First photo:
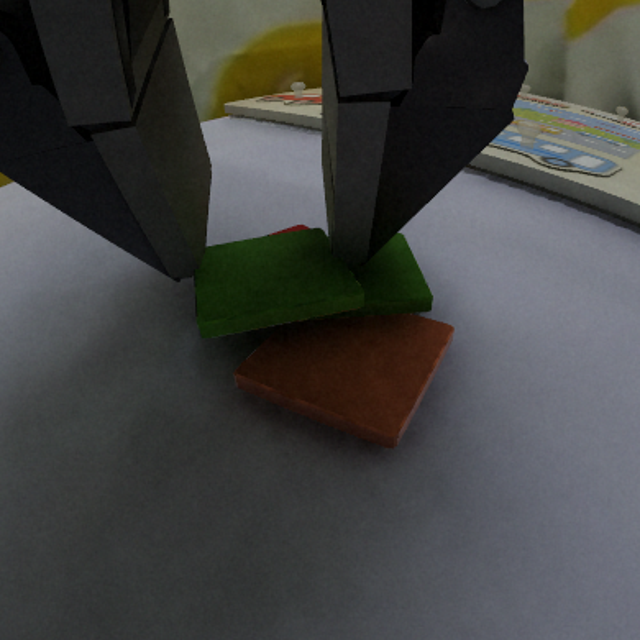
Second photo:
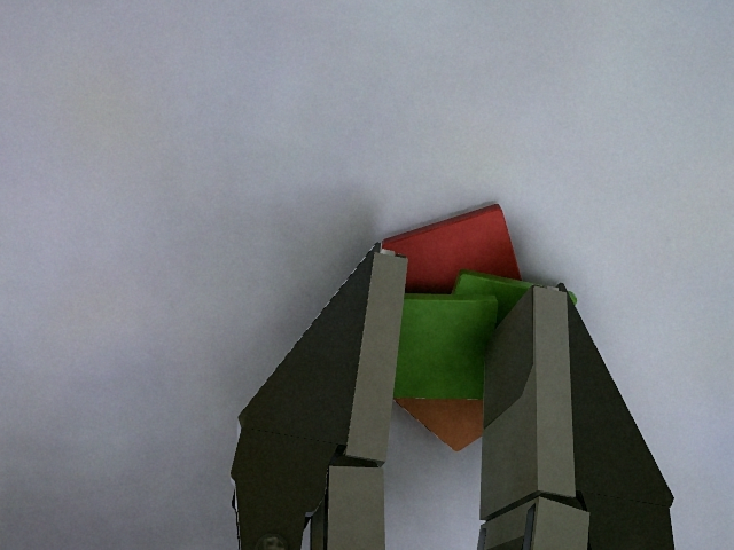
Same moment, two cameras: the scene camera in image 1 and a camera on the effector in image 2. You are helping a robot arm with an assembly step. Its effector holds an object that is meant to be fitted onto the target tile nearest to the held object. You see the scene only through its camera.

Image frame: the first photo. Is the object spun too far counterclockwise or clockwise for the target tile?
Counterclockwise
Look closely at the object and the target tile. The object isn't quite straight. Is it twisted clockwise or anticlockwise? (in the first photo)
anticlockwise
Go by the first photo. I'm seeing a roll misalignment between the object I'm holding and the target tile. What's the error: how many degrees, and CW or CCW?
12° CCW
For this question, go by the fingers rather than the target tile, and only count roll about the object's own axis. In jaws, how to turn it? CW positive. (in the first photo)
+12°
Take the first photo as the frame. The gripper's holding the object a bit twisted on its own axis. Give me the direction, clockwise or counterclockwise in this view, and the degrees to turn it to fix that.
Clockwise, 12°
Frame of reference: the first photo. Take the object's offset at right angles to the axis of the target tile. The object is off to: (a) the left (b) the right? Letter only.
a
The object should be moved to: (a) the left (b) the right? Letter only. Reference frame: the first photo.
b
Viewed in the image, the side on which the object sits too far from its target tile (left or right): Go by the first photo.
Left
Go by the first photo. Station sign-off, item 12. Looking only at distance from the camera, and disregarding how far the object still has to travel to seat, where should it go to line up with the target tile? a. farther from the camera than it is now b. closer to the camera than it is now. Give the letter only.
a
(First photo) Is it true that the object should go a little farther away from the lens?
Yes
